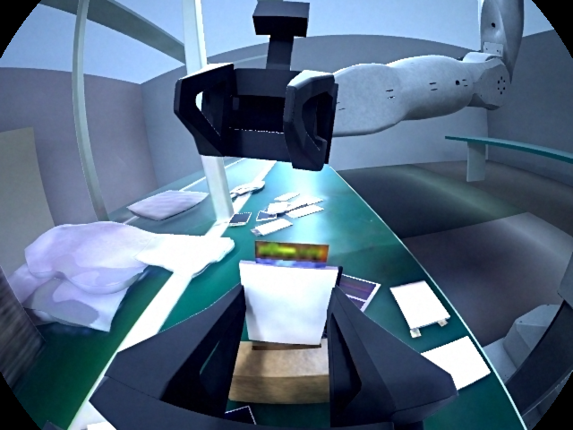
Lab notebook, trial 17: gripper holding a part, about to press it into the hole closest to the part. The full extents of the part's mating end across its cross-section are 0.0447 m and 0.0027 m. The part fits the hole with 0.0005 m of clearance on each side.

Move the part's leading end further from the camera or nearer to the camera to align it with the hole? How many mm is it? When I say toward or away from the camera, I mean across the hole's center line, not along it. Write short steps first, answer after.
Leading end at (284, 341), hole at (285, 347)
Gap along the axis ≈ 6.5 mm
Pushed straight in, it lands at (285, 347)
Its miss has a component of 0.4 px further from the camera
Scale that way ≈ 1.16 px/mm
Offset = 0.4 / 1.16 = 0.3 mm
Answer: nearer, 0.3 mm
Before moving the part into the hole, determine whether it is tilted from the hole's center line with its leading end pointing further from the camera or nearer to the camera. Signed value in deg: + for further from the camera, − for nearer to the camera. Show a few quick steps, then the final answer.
Leading end at (284, 341)
50 mm back along its center line: (288, 287)
If it were straight, that would be at (268, 280)
The difference has a component of 9.0 px nearer to the camera
At about 1.2 px/mm, that's 9.0 / 1.2 = 7.5 mm
Its top leans asin(7.5 / 50) = 9° that way, so its leading end points further from the camera
Answer: 9
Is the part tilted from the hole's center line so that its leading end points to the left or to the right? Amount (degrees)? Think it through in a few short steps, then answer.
Leading end at (284, 341)
50 mm back along its center line: (288, 287)
If it were straight, that would be at (268, 280)
The difference has a component of 17.1 px to the right
At about 2.03 px/mm, that's 17.1 / 2.03 = 8.4 mm
Its top leans asin(8.4 / 50) = 10° that way, so its leading end points to the left
Answer: left, 10 deg
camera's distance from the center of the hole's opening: 15.4 cm
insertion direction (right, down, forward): [0.15, 0.93, 0.34]
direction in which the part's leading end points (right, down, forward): [-0.05, 0.90, 0.44]
